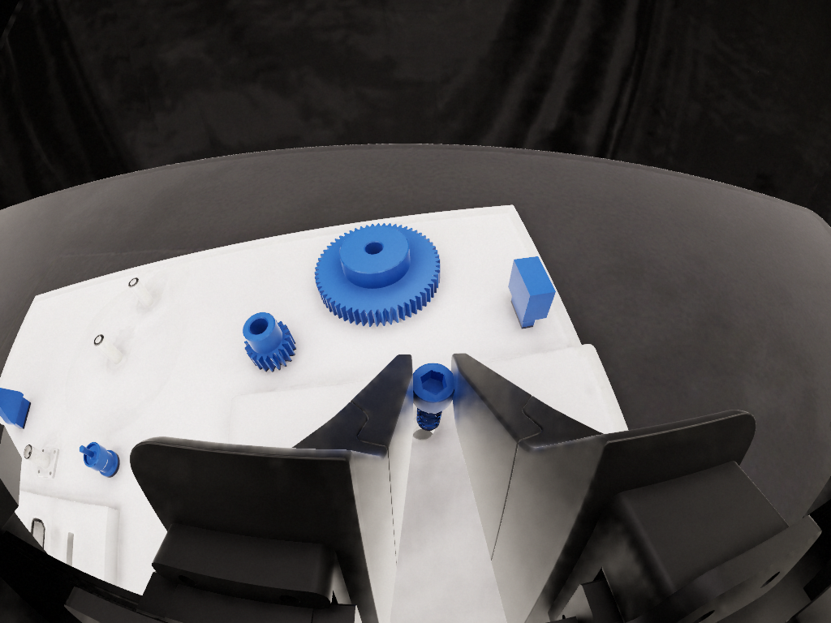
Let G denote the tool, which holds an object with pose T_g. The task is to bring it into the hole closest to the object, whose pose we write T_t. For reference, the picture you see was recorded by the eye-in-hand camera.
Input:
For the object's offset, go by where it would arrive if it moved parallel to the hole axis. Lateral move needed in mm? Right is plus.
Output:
-2.4 mm
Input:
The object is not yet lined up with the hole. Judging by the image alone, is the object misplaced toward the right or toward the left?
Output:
Toward the right
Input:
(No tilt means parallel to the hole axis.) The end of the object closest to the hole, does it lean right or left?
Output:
It leans left.
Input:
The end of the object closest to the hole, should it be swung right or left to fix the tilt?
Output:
It should be swung right.
